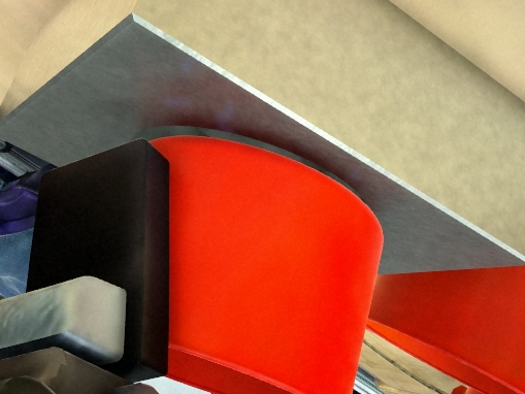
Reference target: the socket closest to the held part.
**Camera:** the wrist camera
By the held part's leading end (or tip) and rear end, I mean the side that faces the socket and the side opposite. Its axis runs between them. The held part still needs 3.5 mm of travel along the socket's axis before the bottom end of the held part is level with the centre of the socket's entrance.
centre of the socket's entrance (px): (246, 191)
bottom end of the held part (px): (256, 195)
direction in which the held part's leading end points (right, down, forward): [0.30, -0.87, 0.39]
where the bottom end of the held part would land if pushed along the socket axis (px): (261, 179)
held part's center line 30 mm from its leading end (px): (206, 346)
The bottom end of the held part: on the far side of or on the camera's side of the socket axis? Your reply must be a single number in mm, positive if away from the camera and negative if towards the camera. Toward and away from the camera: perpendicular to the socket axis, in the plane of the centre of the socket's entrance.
-9.3
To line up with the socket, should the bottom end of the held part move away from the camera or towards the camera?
away
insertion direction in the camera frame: [0.29, -0.87, 0.39]
